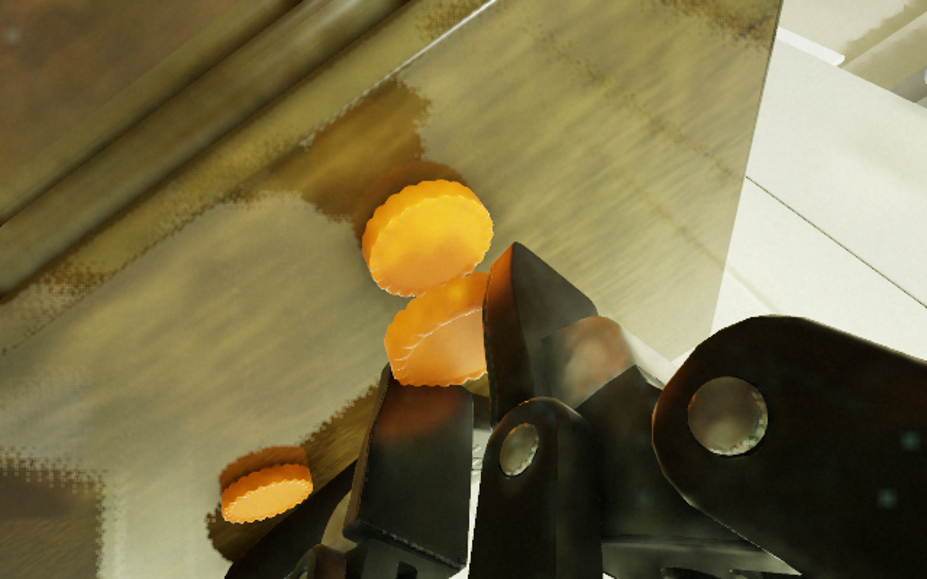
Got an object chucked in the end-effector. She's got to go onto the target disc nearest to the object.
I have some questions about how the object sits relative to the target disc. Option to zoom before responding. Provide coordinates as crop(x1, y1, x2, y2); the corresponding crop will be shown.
crop(220, 160, 530, 470)
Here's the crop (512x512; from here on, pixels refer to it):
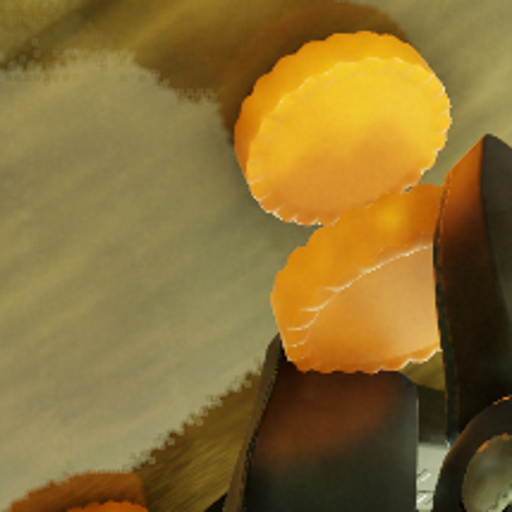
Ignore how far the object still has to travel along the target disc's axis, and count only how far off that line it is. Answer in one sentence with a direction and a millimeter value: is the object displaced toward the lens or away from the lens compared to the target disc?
It is displaced 3.9 mm toward the lens.
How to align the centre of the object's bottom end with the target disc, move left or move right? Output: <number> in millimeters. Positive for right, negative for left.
2.4
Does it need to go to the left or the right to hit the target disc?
right
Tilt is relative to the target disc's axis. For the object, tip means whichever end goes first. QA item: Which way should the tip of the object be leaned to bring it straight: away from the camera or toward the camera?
The tip should be leaned 4° away from the camera.
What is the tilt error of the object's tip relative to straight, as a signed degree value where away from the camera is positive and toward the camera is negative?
-4°
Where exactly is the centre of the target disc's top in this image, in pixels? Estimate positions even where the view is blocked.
(354, 150)
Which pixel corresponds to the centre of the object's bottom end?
(396, 264)
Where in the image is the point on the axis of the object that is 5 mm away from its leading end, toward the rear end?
(411, 298)
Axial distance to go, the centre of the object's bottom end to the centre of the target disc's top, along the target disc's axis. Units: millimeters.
23.2 mm
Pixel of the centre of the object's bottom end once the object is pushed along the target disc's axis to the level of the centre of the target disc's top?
(330, 142)
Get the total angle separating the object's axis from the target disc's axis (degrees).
6
